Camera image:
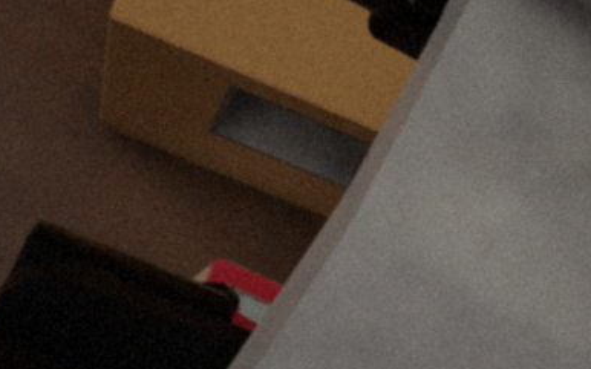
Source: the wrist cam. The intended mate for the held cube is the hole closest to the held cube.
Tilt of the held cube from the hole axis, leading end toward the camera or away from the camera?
away
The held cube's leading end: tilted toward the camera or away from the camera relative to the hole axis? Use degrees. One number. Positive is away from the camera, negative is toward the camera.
8
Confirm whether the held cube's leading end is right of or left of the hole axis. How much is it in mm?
right, 6.1 mm
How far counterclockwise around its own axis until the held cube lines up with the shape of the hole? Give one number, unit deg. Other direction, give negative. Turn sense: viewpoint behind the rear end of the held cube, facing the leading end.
5
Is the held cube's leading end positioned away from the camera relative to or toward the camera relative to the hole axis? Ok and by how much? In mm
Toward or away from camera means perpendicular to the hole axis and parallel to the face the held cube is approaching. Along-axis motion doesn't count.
toward, 19.2 mm
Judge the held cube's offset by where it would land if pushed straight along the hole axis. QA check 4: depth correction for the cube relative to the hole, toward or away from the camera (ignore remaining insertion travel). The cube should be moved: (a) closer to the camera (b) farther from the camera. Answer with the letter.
b
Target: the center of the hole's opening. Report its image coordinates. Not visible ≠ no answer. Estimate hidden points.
[296, 142]
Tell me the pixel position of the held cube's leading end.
[268, 306]
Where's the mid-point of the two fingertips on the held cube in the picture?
[250, 352]
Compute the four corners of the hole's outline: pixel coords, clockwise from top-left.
[236, 89], [388, 153], [347, 187], [214, 132]
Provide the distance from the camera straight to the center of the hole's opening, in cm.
21.4 cm
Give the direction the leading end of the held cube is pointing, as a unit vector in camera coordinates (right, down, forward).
[0.31, -0.86, 0.42]
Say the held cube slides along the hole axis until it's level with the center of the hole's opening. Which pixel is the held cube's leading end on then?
[336, 124]
